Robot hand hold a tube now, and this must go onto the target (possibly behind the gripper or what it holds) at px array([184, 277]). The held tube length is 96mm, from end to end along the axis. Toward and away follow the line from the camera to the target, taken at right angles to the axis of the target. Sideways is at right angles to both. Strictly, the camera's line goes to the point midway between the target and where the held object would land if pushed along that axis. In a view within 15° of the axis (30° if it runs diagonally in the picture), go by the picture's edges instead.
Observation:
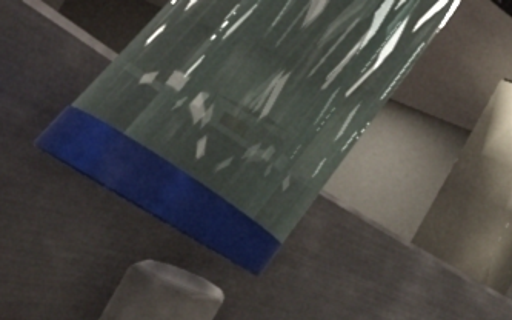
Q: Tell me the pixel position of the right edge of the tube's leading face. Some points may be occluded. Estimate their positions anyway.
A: (257, 277)

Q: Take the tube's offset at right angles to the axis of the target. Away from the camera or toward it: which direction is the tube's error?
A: Toward the camera.

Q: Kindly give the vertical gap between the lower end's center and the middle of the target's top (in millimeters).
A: 7 mm

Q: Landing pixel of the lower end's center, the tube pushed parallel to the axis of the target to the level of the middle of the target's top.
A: (136, 263)

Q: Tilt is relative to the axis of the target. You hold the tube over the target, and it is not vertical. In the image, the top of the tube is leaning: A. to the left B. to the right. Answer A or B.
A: B

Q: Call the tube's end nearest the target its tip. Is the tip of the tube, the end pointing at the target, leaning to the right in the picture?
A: No

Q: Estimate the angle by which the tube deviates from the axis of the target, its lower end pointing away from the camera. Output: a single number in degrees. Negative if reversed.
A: -8

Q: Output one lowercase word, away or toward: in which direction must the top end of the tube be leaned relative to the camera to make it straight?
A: toward

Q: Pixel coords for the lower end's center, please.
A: (160, 220)

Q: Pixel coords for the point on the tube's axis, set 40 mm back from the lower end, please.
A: (326, 18)
